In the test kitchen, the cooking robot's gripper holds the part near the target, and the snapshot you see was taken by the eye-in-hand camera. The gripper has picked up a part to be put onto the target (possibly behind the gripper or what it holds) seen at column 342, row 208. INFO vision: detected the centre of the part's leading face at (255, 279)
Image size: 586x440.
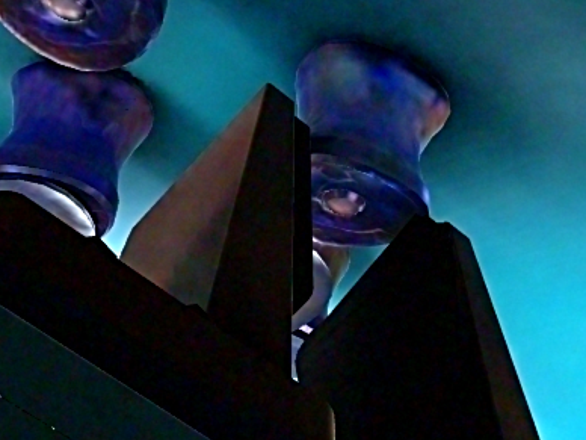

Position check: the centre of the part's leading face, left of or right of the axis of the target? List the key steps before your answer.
Leading end at (255, 279), target at (342, 208)
Gap along the axis ≈ 13.7 mm
Pushed straight on, it lands at (278, 192)
Its miss has a component of 66.2 px left
Scale that way ≈ 7.17 px/mm
Offset = 66.2 / 7.17 = 9.2 mm
Answer: Left
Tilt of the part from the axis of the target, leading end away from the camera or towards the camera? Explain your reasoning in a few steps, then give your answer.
If it were straight, the part would be seen about 64° from end-on
It's seen about 45° from end-on
Its rear end leans 64 - 45 = 19° towards the camera, so its leading end points away from the camera
Answer: Away
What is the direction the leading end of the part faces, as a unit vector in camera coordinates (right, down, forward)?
[0.12, -0.55, 0.83]
